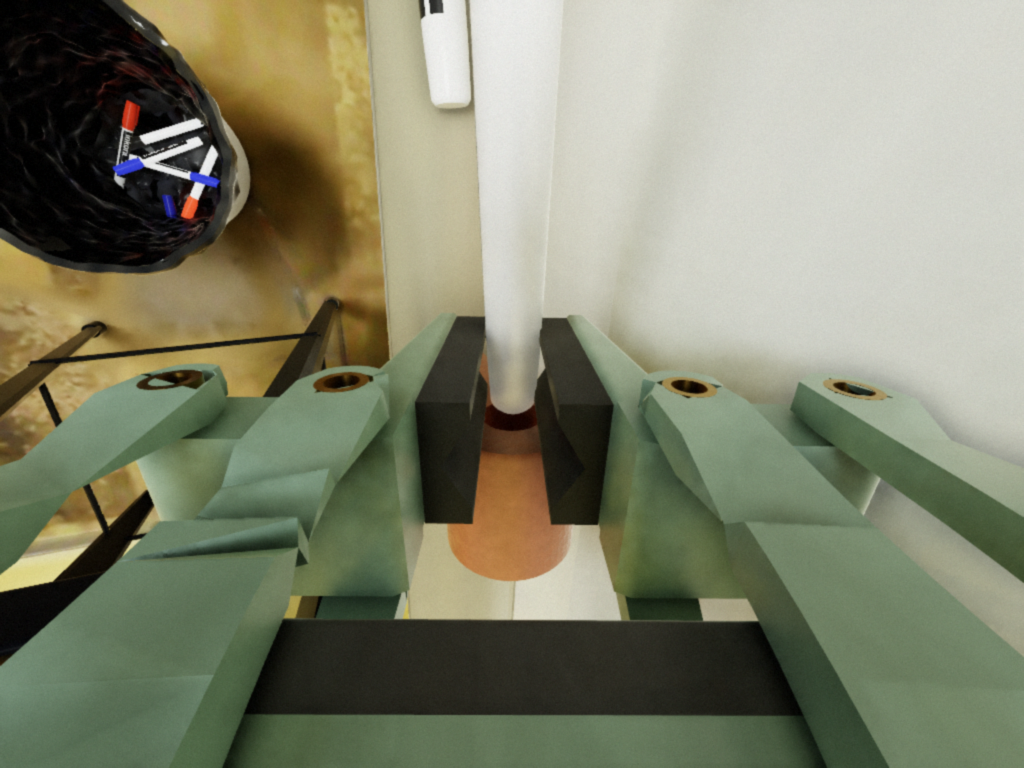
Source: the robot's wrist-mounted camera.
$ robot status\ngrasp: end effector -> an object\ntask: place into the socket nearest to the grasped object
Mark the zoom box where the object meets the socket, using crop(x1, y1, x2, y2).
crop(440, 260, 660, 480)
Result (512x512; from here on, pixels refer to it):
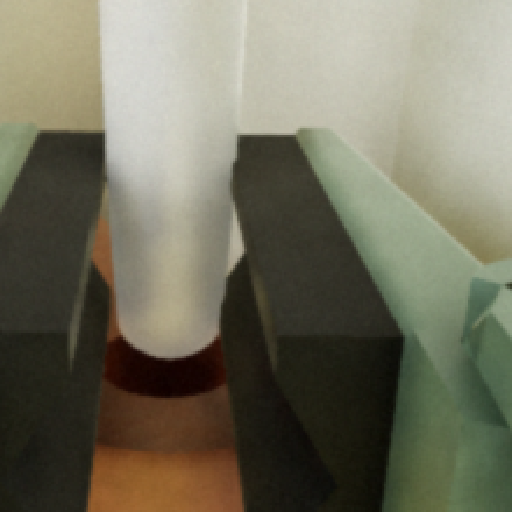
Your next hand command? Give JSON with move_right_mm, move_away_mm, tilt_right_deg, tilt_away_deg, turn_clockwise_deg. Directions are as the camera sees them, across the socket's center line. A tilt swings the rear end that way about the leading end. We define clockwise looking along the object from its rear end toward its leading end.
{"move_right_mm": -0.2, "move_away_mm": 0.2, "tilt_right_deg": 0, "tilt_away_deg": 20, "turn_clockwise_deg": 0}
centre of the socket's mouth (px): (168, 360)
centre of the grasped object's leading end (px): (170, 327)
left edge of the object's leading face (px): (118, 326)
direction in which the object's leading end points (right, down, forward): [0.00, 0.71, 0.70]
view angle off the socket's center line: 61 degrees
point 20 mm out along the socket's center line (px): (171, 201)
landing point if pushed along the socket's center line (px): (169, 361)
